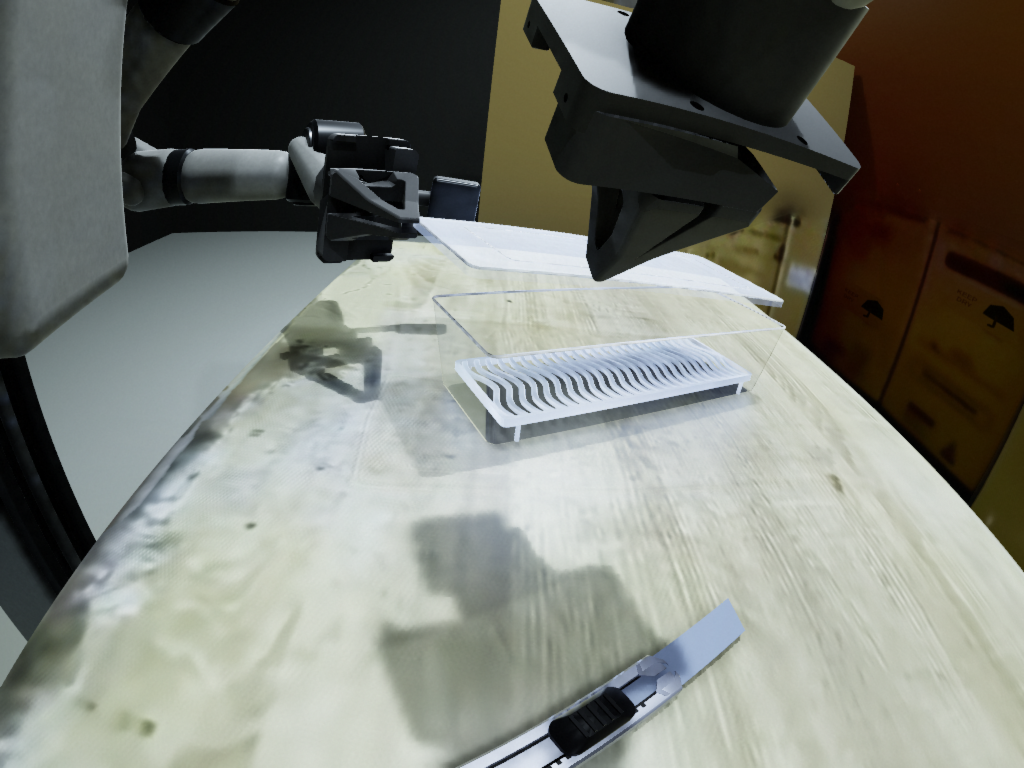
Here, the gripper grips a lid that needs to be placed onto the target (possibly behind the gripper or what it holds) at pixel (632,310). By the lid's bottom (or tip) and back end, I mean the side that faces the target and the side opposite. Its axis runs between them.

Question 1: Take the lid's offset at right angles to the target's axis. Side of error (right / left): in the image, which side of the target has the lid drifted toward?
Left

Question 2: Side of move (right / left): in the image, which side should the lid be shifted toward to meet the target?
Right

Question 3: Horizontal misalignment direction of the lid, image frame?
left

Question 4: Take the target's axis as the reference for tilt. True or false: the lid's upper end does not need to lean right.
true
